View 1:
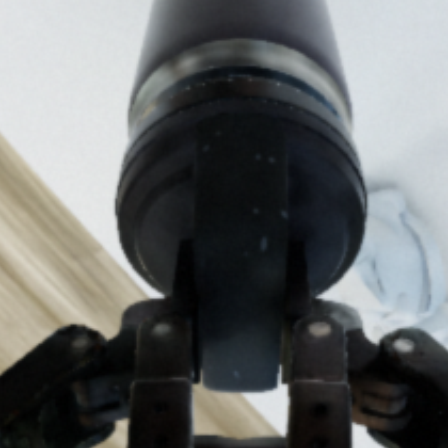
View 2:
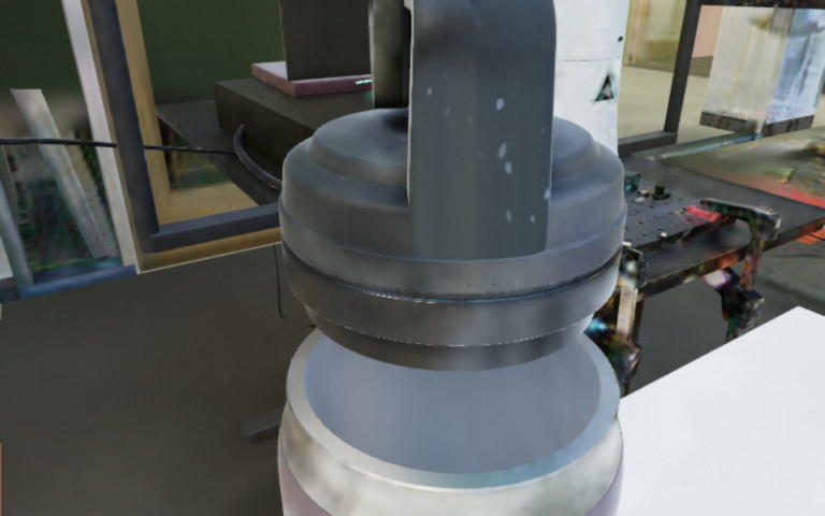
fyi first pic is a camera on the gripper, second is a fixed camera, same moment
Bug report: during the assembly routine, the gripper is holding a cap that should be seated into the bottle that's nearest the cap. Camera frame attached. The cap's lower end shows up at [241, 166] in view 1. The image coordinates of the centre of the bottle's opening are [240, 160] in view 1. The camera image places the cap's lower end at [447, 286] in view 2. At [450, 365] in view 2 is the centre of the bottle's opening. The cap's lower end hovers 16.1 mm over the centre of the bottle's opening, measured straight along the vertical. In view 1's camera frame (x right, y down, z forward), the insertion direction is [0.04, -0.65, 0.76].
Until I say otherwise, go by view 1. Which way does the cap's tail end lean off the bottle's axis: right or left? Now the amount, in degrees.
0°
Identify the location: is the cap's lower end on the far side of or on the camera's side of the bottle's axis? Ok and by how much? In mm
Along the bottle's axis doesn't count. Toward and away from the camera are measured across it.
9.8 mm to the camera's side
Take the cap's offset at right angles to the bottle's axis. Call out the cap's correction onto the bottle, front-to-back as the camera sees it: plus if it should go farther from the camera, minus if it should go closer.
+9.8 mm
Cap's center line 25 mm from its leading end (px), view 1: [241, 218]
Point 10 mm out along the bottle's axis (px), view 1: [240, 178]
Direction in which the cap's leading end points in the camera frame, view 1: [0.05, -0.65, 0.75]
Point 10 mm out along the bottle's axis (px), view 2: [451, 329]
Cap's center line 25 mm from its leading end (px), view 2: [450, 189]
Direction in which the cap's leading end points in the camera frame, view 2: [0.00, 0.91, 0.42]
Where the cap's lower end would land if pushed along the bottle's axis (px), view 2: [446, 342]
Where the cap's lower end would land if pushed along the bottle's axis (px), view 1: [241, 137]
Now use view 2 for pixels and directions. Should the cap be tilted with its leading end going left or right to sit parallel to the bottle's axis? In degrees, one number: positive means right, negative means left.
0
